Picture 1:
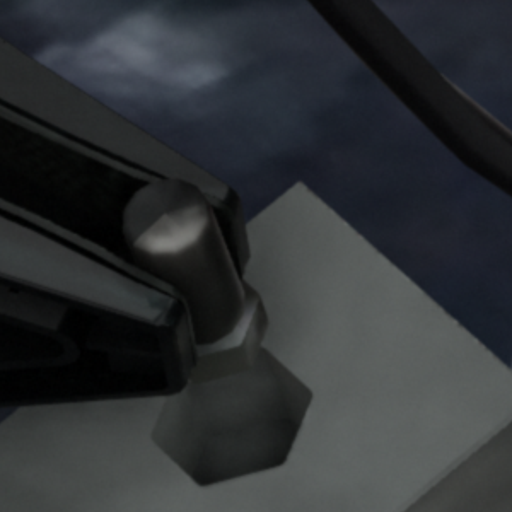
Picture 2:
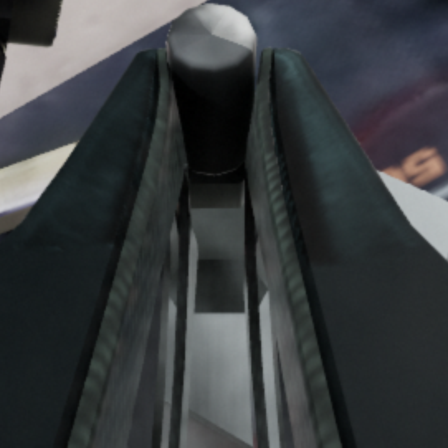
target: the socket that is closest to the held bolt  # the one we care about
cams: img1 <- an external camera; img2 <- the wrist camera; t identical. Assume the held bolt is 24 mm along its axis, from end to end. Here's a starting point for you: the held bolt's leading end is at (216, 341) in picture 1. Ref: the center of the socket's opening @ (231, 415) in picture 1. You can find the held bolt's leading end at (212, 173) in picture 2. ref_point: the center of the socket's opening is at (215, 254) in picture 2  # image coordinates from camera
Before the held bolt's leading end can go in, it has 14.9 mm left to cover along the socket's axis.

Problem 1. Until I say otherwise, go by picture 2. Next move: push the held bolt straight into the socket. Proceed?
Yes. It's lined up and straight, so guide it straight in.
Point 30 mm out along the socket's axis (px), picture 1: (170, 257)
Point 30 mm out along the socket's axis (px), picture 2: (211, 101)
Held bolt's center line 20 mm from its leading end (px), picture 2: (213, 59)
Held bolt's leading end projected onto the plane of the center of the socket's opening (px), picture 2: (214, 243)
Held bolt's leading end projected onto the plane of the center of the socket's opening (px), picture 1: (245, 418)

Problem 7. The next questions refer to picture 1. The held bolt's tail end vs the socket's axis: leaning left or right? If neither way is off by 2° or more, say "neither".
neither
